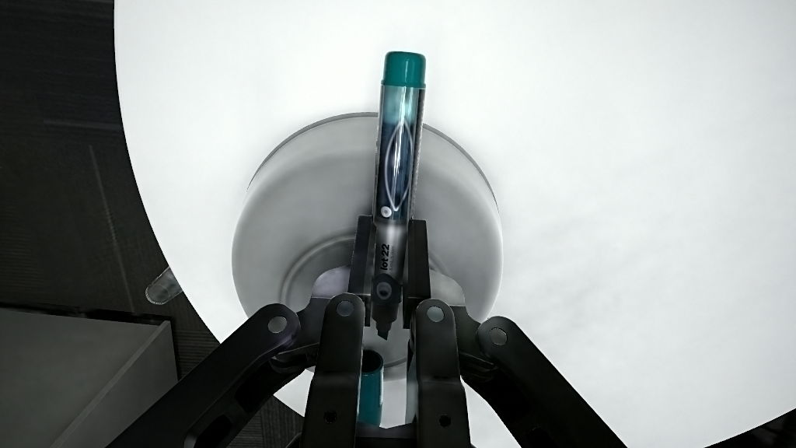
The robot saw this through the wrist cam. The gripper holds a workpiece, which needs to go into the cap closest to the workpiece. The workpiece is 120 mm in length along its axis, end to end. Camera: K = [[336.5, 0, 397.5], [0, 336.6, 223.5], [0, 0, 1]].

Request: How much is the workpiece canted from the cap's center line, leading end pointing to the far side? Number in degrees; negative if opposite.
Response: 1

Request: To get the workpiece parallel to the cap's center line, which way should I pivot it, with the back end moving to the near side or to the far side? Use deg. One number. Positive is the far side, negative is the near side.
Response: 1

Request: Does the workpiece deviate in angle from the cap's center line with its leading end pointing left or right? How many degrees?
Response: 0°

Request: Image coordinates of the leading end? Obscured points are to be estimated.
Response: (384, 337)

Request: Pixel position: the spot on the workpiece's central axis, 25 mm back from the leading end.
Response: (388, 293)

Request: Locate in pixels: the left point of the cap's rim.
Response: (352, 360)

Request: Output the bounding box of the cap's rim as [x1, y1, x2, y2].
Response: [352, 351, 380, 372]

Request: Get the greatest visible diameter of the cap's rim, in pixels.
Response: 28 px

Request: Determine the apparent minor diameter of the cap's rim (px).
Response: 21 px

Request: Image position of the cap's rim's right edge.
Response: (380, 362)

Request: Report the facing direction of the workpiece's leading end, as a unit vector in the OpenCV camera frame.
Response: [-0.08, 0.91, 0.41]

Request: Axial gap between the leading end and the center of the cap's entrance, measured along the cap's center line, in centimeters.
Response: 1.57 cm

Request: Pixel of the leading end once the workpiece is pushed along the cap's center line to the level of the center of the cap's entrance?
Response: (382, 362)
